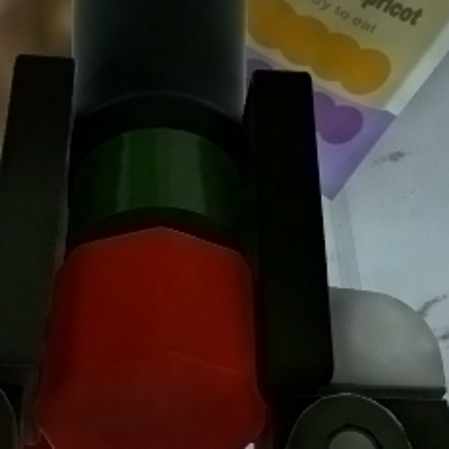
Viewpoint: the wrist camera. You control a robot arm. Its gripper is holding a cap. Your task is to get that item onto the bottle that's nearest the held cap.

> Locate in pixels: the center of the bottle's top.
(156, 269)
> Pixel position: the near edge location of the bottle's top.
(158, 205)
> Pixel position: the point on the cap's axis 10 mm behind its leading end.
(150, 383)
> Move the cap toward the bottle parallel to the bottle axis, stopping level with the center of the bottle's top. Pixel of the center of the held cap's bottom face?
(153, 278)
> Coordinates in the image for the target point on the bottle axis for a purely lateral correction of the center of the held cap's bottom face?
(156, 290)
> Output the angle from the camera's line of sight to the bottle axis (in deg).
51
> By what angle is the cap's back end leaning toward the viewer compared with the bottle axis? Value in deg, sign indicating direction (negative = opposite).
-1
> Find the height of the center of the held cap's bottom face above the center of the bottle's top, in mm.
3
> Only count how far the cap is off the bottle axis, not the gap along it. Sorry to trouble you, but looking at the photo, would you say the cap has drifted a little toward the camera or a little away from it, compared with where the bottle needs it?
away
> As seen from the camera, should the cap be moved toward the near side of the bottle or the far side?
near
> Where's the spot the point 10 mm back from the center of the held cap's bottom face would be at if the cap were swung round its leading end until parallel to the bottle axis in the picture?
(150, 382)
